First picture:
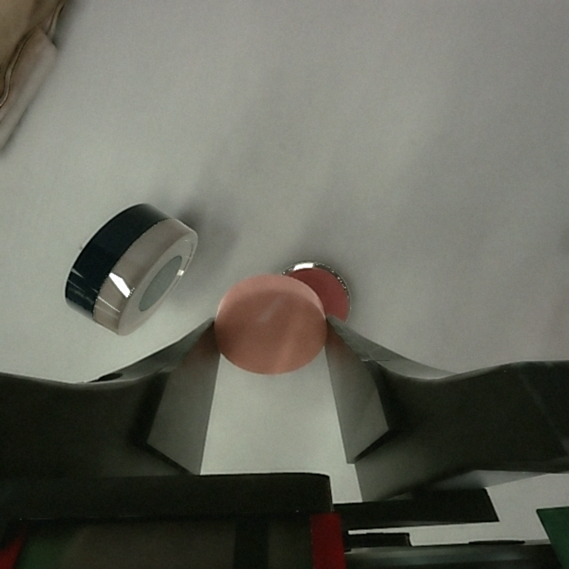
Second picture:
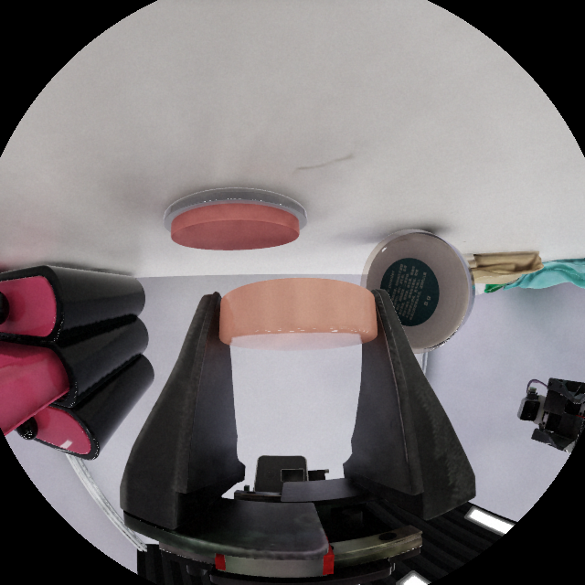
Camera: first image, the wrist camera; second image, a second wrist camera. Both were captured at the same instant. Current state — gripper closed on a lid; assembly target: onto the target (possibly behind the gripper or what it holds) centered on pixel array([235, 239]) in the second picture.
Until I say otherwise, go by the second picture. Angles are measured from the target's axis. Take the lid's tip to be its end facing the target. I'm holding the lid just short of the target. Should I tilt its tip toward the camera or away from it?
Toward the camera.

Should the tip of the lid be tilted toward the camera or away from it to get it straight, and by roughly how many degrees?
Toward the camera, 21°

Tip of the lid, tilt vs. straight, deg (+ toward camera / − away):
-21°

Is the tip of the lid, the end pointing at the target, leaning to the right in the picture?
Yes

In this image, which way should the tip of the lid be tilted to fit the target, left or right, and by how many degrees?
Left, 3 degrees

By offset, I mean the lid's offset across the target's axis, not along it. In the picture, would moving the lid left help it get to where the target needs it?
Yes

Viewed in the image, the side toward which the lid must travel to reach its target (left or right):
Left

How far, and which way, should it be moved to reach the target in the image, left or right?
22.7 mm left
